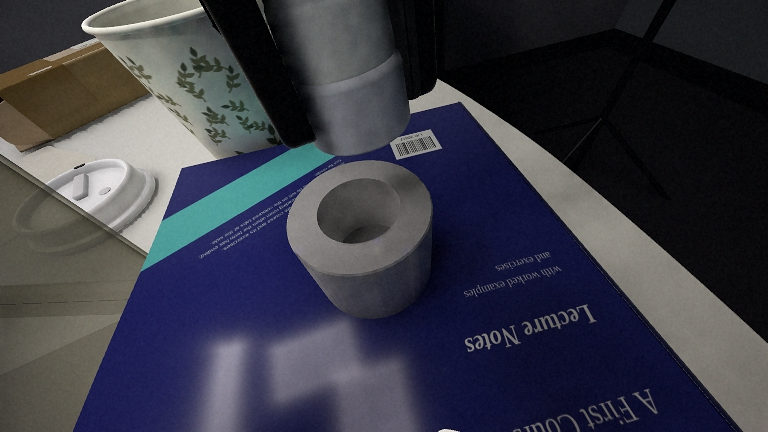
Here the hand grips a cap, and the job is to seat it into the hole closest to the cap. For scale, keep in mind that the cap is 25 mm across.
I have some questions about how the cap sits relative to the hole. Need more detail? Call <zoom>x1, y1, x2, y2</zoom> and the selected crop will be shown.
<zoom>190, 0, 520, 330</zoom>
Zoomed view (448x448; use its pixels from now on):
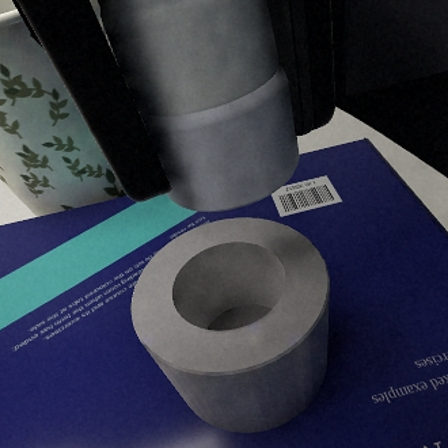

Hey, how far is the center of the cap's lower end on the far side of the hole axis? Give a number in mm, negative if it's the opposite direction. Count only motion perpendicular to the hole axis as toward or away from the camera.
4.4

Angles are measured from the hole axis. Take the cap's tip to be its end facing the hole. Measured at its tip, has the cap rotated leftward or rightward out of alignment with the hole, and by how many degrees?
Rightward, 4°

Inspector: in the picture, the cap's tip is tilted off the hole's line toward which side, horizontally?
Right

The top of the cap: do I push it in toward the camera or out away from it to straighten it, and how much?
In toward the camera, 3 degrees

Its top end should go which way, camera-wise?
Toward the camera.

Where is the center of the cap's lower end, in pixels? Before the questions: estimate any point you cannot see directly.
(231, 170)

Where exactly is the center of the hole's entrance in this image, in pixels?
(228, 282)

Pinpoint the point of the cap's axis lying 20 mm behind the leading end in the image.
(194, 43)

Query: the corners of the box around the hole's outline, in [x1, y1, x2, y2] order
[171, 242, 285, 330]

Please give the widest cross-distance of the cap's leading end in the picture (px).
138 px

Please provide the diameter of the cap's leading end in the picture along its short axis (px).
70 px

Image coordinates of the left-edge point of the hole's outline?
(172, 296)

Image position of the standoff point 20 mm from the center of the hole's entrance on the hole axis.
(206, 212)

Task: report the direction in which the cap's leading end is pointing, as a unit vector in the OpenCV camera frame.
[0.20, 0.64, 0.74]

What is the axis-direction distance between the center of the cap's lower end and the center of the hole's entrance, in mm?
24.5 mm

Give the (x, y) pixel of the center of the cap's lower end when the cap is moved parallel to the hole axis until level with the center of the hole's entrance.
(251, 262)

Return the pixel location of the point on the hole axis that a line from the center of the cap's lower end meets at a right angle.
(200, 191)
